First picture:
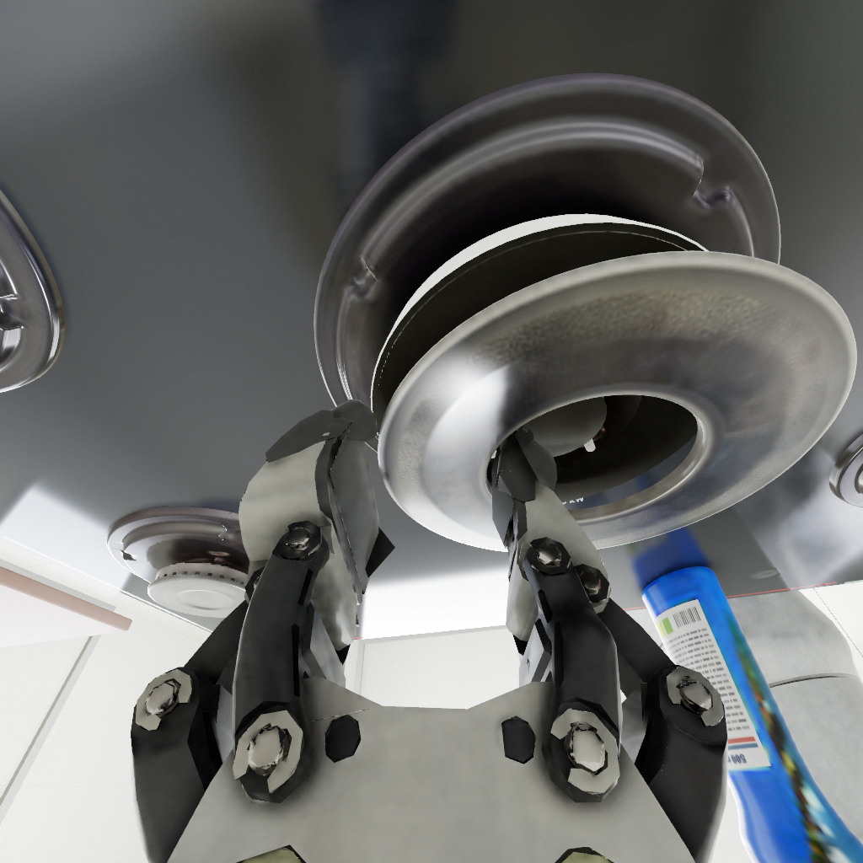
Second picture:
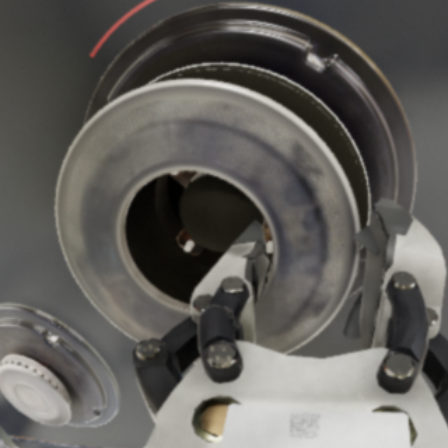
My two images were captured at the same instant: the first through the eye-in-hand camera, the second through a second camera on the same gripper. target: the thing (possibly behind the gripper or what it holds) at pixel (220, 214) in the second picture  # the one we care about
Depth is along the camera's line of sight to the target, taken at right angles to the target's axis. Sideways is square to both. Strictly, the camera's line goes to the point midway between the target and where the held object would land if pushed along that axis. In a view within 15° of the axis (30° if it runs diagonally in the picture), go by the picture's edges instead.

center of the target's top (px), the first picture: (551, 423)
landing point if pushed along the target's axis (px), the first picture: (568, 417)
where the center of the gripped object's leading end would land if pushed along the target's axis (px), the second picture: (209, 220)
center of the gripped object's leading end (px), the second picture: (196, 242)
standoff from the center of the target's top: 20.5 mm
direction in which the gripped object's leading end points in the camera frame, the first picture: [-0.01, -0.75, 0.66]
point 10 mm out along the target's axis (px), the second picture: (214, 224)
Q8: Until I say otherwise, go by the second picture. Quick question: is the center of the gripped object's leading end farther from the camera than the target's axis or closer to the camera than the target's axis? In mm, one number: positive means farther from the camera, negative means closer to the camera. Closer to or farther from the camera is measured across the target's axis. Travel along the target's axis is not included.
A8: +5.6
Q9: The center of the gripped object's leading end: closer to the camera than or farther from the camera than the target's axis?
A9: farther
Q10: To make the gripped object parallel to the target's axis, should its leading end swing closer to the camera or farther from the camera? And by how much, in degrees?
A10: 3 degrees closer
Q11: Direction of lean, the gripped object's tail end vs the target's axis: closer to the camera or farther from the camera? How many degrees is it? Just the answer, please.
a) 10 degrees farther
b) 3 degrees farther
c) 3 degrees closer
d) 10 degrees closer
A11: c
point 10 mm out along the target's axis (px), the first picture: (558, 443)
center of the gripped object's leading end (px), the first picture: (585, 459)
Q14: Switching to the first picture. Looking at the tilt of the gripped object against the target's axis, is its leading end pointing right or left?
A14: right
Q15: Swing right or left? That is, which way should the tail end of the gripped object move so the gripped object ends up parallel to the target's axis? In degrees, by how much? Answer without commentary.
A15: 2 degrees right
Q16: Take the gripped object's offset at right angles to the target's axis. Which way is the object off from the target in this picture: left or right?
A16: right
